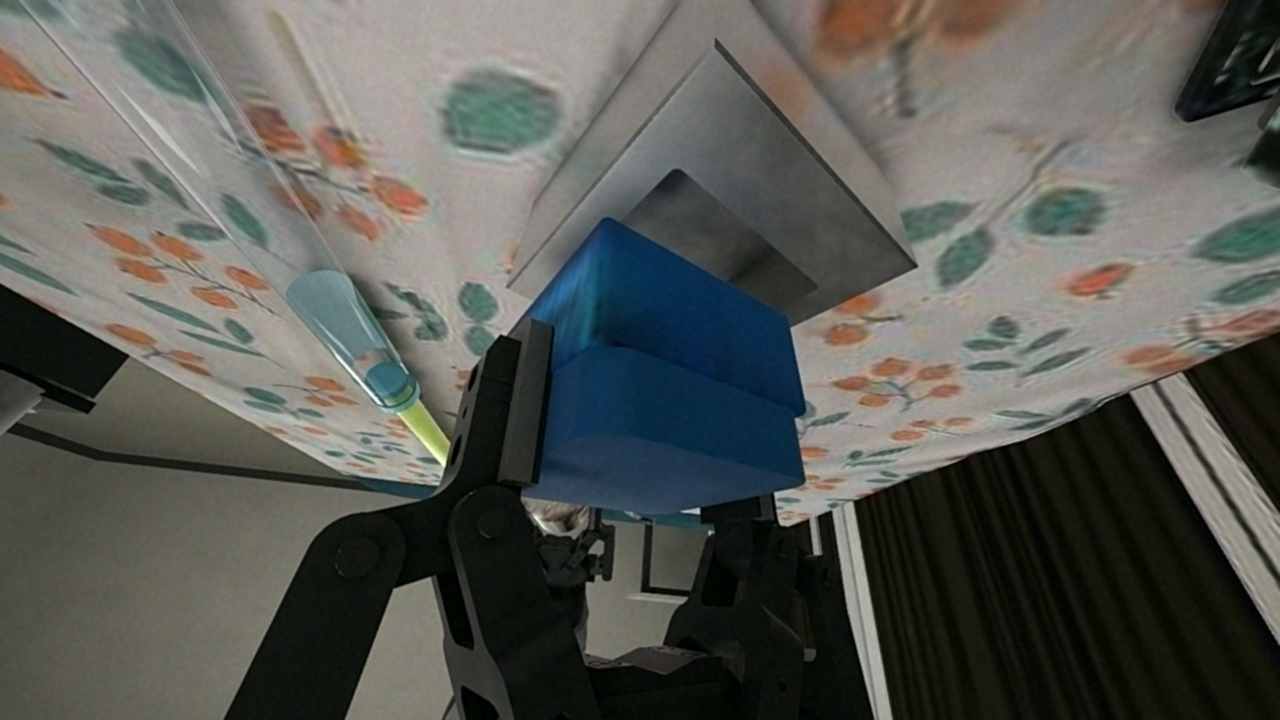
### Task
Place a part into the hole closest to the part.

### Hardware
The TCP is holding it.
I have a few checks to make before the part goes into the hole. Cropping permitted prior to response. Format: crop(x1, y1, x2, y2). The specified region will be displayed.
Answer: crop(290, 0, 1010, 720)
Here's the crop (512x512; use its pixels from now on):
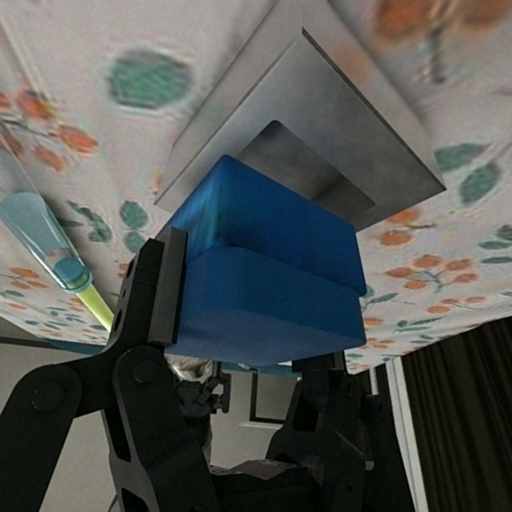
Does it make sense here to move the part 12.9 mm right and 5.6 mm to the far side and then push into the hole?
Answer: No. Swing the part's back end 3.8 degrees left, pivoting on its leading end. Twist it 2.9 degrees clockwise, as seen from its back end. Then make that move, and slide it straight in.
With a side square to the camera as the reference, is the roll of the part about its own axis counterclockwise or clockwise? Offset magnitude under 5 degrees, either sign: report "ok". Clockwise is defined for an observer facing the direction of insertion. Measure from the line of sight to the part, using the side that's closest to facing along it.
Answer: Clockwise
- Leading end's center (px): (248, 231)
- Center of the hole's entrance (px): (278, 205)
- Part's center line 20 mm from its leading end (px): (247, 273)
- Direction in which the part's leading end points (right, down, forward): [0.01, -0.87, 0.49]
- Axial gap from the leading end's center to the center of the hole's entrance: 21.3 mm
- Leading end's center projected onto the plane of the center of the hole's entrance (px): (252, 195)
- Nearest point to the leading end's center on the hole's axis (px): (277, 241)
